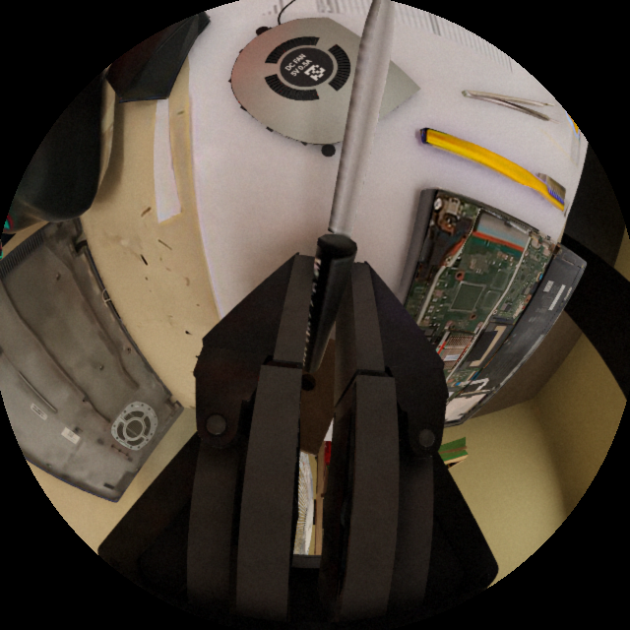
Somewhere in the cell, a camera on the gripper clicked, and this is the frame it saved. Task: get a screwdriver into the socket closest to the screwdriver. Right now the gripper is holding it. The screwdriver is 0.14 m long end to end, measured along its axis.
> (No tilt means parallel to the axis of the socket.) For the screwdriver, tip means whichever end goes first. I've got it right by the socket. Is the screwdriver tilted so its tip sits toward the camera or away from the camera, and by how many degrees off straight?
Tip toward the camera, 2°

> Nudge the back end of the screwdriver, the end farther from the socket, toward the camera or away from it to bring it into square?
Toward the camera
